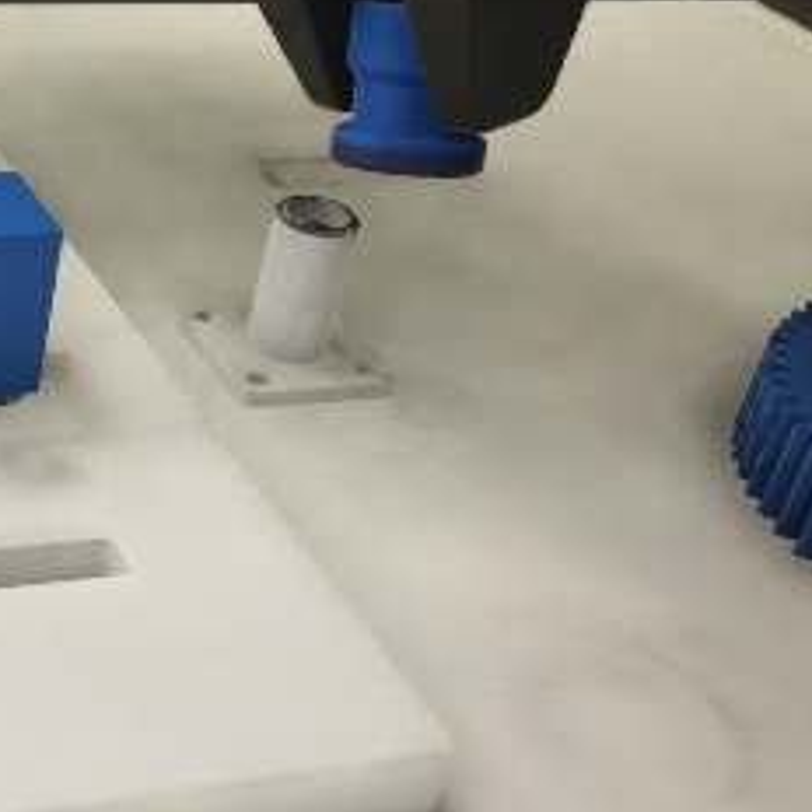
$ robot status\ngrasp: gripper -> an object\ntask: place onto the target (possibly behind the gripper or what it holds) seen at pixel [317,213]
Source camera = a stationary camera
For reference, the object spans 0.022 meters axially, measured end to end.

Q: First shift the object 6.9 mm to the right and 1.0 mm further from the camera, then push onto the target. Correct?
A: No. That move goes the wrong way. Tilt the object's tail end 7° to the right and 14° nearer to the camera, pivoting on its leading end. Move the object 6.9 mm to the left and 1.0 mm further from the camera. Then guide it straight on.
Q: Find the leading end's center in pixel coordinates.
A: (405, 166)
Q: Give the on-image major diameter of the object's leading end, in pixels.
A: 155 px
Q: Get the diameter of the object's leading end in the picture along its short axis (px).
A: 20 px
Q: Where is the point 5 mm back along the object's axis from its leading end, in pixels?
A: (412, 113)
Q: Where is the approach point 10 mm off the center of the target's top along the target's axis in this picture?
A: (341, 117)
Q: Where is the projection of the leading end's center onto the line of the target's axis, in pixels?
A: (334, 147)
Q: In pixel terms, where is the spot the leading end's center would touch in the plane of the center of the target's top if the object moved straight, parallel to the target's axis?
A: (387, 232)
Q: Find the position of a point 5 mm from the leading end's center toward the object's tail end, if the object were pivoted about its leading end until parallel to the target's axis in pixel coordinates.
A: (418, 117)
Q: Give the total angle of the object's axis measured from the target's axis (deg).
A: 16°
